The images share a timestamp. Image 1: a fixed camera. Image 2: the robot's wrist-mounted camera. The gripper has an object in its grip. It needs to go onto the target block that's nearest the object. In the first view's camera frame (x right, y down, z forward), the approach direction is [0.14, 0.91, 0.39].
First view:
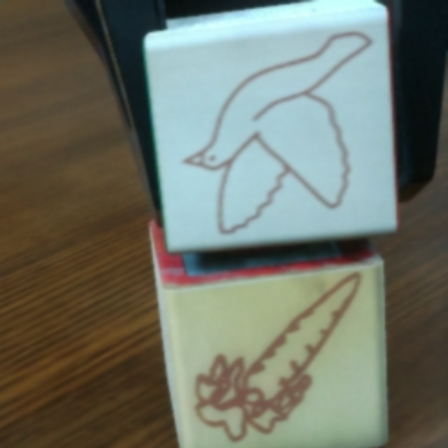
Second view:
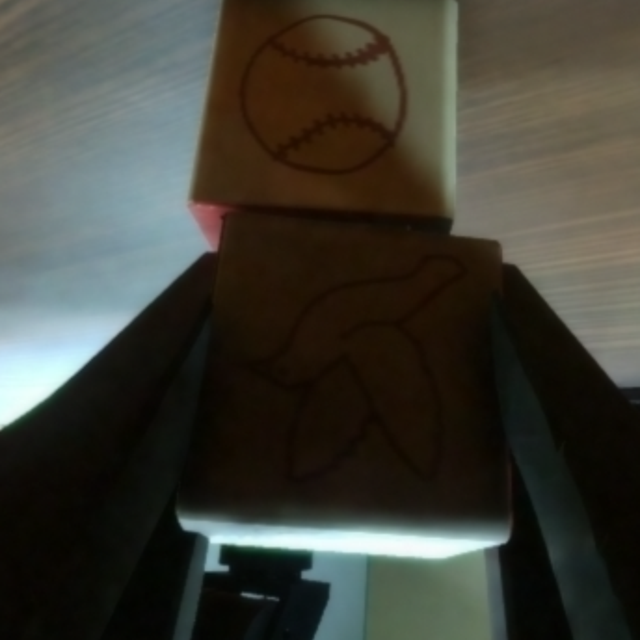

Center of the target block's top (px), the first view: (256, 237)
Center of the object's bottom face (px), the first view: (276, 220)
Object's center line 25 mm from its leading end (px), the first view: (263, 47)
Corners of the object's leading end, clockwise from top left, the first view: (177, 206), (372, 187), (400, 238), (166, 259)
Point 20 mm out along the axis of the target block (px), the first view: (245, 104)
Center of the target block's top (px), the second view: (324, 248)
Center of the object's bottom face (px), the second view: (348, 267)
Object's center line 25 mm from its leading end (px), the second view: (333, 493)
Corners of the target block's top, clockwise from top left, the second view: (180, 203), (457, 219), (436, 284), (222, 271)
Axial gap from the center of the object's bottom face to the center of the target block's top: 2 mm
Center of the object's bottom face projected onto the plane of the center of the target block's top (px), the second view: (350, 250)
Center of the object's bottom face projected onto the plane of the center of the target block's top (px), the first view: (277, 234)

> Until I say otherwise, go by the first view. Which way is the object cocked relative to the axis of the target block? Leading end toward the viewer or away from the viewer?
Toward

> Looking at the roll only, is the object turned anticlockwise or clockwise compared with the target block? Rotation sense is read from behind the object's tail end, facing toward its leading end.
Clockwise

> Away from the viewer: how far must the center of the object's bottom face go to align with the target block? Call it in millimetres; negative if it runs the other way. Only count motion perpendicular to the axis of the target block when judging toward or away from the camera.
-1

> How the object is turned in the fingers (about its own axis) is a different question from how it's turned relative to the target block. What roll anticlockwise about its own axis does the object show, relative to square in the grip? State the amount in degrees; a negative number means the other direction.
-7.2

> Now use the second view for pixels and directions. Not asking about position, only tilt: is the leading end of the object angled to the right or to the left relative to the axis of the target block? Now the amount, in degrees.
Right, 0.1°

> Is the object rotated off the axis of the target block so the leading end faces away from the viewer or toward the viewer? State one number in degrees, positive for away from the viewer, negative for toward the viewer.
6.0

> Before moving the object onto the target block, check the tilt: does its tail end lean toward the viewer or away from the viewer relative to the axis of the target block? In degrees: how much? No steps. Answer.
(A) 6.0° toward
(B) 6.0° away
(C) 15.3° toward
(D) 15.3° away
A
